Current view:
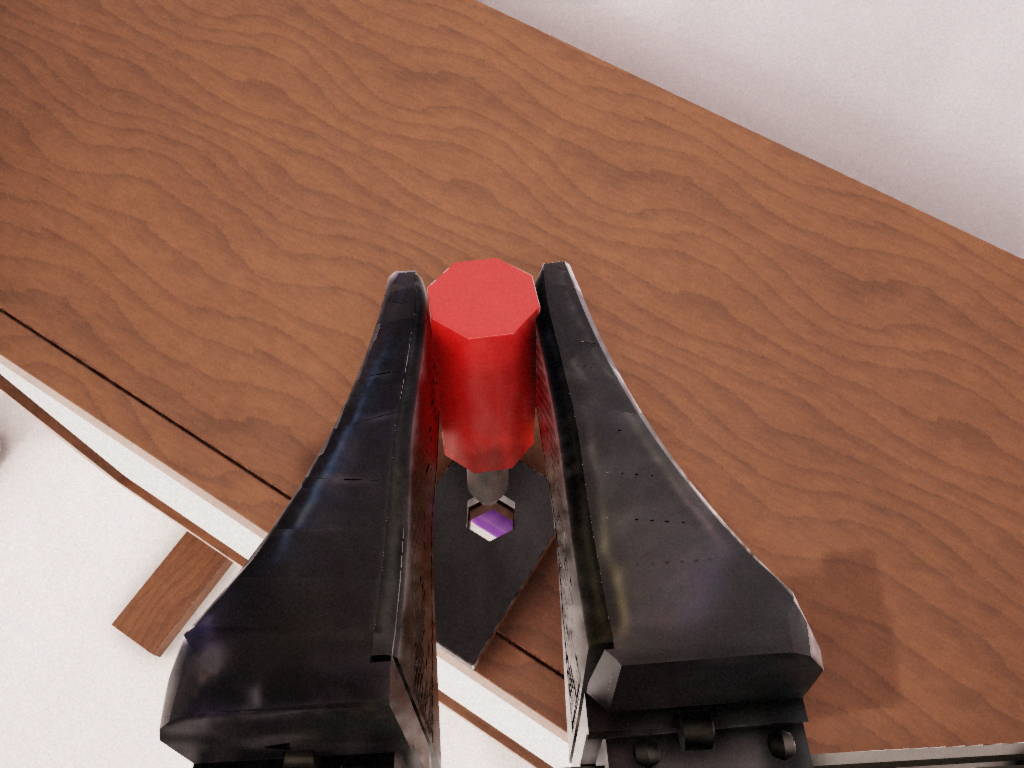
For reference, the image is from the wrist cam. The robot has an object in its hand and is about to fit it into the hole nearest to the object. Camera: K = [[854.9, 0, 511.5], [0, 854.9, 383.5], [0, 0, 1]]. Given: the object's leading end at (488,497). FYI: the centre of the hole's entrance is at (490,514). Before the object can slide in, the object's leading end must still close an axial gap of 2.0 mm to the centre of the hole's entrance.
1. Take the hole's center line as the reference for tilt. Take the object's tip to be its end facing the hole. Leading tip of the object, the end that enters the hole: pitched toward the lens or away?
Toward the lens

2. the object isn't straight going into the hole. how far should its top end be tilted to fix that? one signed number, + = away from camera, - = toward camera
-13°

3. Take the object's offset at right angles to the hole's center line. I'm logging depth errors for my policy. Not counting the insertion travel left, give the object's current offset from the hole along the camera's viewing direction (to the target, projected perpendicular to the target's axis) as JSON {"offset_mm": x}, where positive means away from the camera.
{"offset_mm": 3.1}

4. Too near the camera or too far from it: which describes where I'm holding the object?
Too far from it.

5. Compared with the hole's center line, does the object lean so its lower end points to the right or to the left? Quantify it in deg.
0 degrees

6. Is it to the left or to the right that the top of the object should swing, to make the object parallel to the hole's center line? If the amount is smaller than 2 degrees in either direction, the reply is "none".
none
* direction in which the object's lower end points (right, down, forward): [-0.01, 0.62, 0.79]
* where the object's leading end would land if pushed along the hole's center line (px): (488,499)
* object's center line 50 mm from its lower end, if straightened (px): (486,396)
